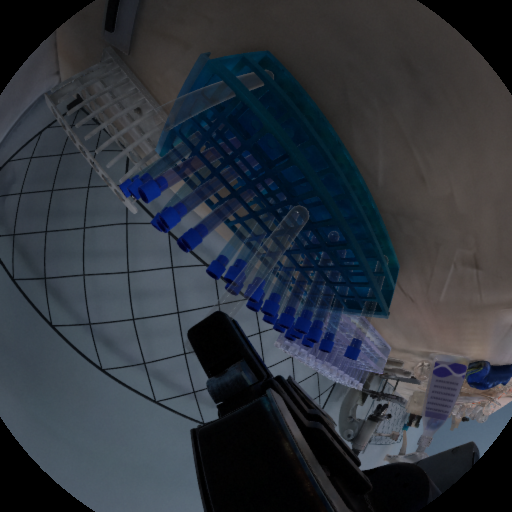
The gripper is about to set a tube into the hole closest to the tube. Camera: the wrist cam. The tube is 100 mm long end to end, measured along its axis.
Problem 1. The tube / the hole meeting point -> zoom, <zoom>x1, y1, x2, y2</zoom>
<zoom>260, 170, 370, 280</zoom>
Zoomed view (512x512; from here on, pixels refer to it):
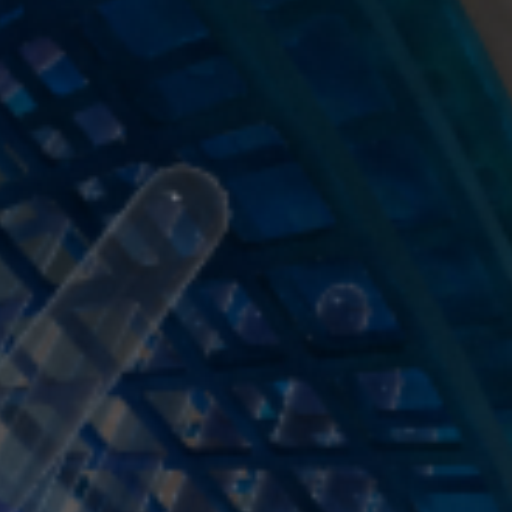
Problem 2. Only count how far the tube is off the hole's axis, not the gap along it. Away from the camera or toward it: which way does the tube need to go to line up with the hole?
away
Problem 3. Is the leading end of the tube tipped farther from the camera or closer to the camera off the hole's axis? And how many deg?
Closer, 10 degrees
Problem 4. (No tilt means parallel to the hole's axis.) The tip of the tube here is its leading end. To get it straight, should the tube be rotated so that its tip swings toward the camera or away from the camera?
Away from the camera
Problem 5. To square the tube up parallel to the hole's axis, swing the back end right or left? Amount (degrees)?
Right, 5 degrees
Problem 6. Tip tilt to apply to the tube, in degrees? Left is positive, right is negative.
+5°
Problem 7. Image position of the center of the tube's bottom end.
(206,181)
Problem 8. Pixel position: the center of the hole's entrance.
(252,192)
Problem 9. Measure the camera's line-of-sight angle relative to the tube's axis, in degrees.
58 degrees
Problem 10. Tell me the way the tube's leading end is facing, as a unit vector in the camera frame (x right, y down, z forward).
[0.61, -0.76, 0.24]
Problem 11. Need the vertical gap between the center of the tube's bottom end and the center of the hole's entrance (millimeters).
5.9 mm
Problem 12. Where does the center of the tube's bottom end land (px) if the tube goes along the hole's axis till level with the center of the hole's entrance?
(223,153)
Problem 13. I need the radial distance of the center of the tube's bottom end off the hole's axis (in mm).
6.9 mm
